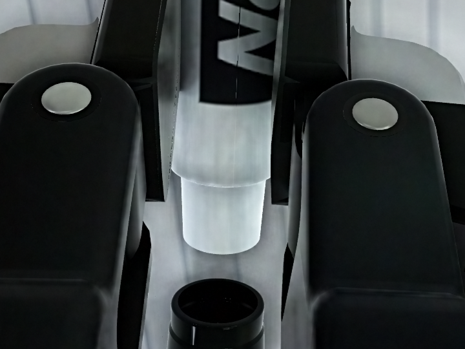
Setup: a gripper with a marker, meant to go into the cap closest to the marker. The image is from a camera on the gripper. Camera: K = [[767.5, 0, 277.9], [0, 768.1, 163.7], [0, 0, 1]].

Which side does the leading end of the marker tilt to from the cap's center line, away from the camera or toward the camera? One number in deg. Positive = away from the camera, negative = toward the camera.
1.6

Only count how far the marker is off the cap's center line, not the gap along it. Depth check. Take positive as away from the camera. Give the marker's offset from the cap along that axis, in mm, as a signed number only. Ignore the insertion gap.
-1.7

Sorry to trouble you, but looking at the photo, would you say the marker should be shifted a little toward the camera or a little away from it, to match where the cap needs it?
away
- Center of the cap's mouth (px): (217, 301)
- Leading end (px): (221, 234)
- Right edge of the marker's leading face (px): (260, 235)
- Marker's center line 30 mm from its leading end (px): (228, 48)
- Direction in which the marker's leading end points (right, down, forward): [-0.06, 0.91, 0.40]
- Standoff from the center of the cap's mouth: 13.3 mm
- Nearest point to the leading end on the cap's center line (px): (220, 229)
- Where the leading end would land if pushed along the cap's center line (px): (218, 306)
